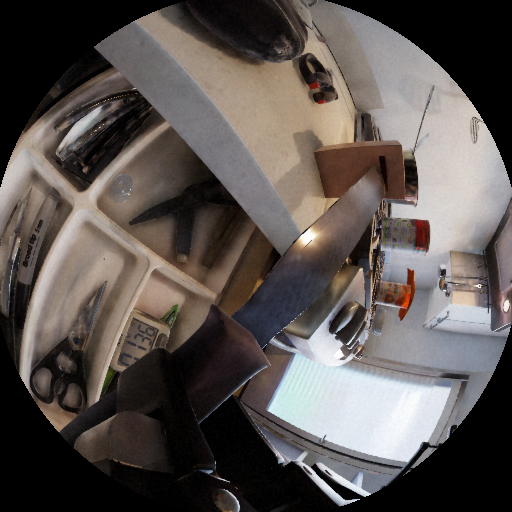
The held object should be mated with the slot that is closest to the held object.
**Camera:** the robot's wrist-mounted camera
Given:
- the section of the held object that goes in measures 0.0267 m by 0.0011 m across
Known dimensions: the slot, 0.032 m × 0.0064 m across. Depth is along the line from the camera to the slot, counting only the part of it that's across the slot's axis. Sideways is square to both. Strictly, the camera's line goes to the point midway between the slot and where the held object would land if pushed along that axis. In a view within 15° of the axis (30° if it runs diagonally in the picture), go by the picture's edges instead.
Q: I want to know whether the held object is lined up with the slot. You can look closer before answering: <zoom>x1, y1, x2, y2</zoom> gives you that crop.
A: <zoom>320, 130, 430, 240</zoom>
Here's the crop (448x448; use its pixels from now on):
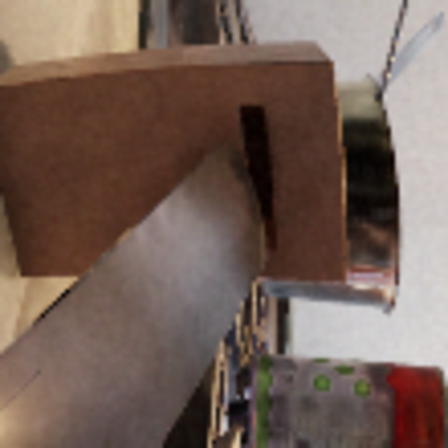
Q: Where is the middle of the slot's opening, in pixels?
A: (259, 179)
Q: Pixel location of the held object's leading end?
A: (252, 189)
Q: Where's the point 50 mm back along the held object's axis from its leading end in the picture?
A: (191, 284)
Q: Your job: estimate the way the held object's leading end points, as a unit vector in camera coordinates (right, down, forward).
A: [0.69, -0.61, 0.39]
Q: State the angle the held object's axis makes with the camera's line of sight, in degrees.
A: 22 degrees
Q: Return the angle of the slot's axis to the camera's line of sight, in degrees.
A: 15 degrees
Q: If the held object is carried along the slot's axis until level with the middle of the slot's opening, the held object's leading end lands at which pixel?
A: (252, 187)
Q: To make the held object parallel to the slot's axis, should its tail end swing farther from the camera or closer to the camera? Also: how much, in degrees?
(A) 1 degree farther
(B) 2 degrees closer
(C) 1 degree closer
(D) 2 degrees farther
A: B
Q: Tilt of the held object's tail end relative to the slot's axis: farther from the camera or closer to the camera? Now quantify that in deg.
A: farther, 2 degrees
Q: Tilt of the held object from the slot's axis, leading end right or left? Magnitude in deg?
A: right, 11 degrees
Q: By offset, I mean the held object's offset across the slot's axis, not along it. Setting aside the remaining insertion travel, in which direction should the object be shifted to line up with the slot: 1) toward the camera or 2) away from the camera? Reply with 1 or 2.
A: 1
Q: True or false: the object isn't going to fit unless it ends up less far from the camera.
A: True
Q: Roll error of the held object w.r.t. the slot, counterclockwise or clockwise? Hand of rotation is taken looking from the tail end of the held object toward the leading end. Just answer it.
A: counterclockwise
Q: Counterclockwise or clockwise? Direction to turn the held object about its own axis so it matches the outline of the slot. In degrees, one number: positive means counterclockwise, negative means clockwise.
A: -14
